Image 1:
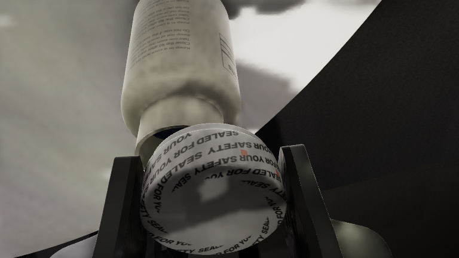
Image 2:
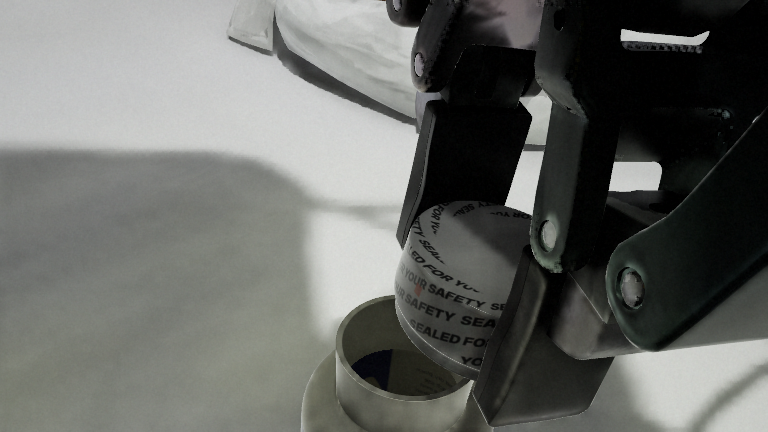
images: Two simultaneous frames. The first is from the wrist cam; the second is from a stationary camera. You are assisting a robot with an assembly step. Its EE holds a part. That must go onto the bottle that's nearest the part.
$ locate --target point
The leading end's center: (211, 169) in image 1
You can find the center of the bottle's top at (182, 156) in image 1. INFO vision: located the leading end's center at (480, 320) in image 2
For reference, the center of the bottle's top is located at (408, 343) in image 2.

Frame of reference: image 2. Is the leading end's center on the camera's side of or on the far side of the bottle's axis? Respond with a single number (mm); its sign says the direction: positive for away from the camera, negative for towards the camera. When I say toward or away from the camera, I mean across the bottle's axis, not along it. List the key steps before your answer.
Image 2: leading end at (480, 320), bottle at (408, 343)
Image 1: leading end at (211, 169), bottle at (182, 156)
Let g be the gap along the axis, d the offset away from image 2's camera, and s the offset to the right in image 2
s ≈ 14.4 mm
In image 2 it looks 7.0 mm out along the axis: 0.71 g + 0.71 d - 0.04 s = 7.0
In image 1 it looks 4.0 mm out along the axis: 0.8 g - 0.24 d - 0.56 s = 4.0
Solving: g = 14.1 mm, d = -3.4 mm
=> -3.4
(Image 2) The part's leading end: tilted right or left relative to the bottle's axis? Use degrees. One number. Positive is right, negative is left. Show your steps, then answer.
Leading end at (480, 320)
10 mm back along its center line: (495, 284)
If it were straight, that would be at (488, 285)
The difference has a component of 6.6 px right
At about 5.0 px/mm, that's 6.6 / 5.0 = 1.3 mm
Its back end leans asin(1.3 / 10) = 7° that way, so its leading end points left
=> -7
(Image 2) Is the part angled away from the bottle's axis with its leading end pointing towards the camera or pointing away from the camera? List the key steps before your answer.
Leading end at (480, 320)
10 mm back along its center line: (495, 284)
If it were straight, that would be at (488, 285)
The difference has a component of 2.1 px away from the camera
At about 3.18 px/mm, that's 2.1 / 3.18 = 0.7 mm
Its back end leans asin(0.7 / 10) = 4° that way, so its leading end points towards the camera
=> towards
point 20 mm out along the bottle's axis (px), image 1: (182, 207)
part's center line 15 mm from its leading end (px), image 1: (214, 208)
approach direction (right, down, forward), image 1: [-0.08, -0.75, 0.66]
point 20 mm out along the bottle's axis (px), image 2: (419, 275)
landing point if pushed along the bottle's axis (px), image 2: (469, 366)
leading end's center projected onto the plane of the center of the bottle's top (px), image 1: (209, 134)
